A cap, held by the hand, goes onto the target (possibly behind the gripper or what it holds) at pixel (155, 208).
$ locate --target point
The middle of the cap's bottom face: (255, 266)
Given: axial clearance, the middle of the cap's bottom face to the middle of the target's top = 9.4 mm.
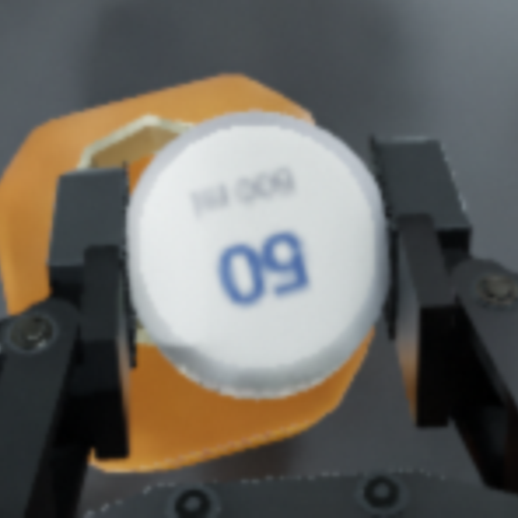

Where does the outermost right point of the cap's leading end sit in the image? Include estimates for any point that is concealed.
(380, 266)
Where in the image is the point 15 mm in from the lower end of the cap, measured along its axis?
(256, 249)
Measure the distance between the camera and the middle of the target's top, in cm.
19.6 cm
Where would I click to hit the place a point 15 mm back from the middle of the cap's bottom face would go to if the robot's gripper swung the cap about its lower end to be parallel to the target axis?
(255, 250)
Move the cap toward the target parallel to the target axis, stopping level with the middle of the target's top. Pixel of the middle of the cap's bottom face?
(256, 276)
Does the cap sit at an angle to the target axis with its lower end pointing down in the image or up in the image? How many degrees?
0 degrees
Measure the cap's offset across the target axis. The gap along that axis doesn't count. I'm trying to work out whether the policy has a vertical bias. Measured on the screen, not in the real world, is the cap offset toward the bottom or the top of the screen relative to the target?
Bottom
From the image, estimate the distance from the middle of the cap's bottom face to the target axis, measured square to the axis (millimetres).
16.6
